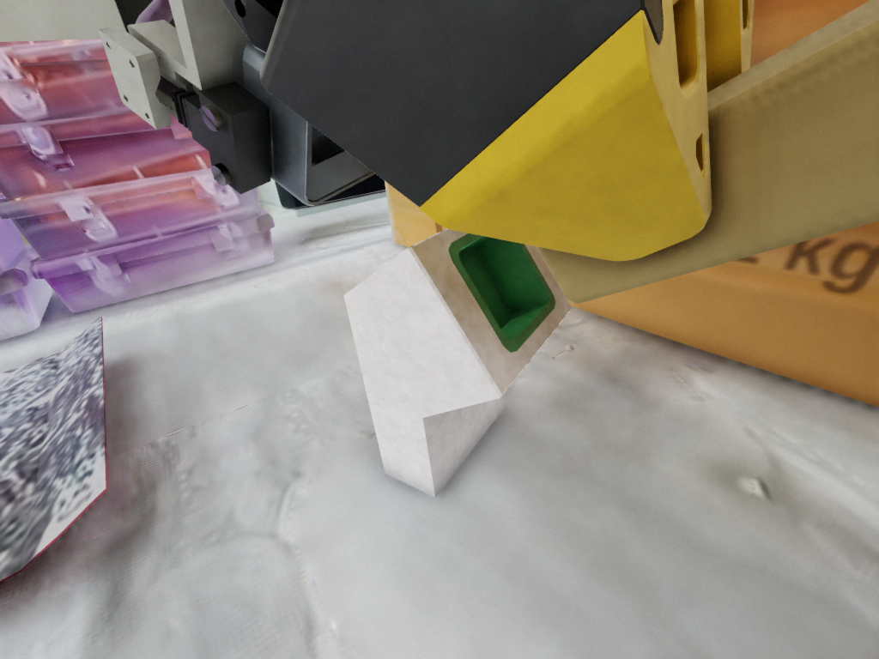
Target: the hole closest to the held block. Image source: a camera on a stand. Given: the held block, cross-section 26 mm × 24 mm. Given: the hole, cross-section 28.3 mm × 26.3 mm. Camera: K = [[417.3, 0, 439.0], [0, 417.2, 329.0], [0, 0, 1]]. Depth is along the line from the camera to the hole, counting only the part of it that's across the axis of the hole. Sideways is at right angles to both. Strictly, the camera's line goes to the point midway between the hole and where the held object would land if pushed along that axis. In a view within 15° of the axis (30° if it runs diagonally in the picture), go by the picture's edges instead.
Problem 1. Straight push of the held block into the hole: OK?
No. Swing the held block's back end 5° up in the image and 7° away from the camera, pivoting on its leading end. Turn it 7° clockwise, as seen from its back end. Shift the held block 2.2 mm down in the image. Then guide it straight in.

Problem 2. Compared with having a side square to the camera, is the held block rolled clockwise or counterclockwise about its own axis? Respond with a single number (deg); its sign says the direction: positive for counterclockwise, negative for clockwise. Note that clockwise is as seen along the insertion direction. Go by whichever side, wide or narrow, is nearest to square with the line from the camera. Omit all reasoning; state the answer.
15
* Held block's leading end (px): (563, 239)
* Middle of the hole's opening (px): (508, 278)
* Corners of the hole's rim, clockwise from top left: (454, 252), (506, 221), (551, 300), (510, 344)
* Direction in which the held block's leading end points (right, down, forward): [-0.61, 0.19, 0.77]
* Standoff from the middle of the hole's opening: 18.6 mm
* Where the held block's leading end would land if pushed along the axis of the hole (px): (503, 271)
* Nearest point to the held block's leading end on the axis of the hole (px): (568, 247)
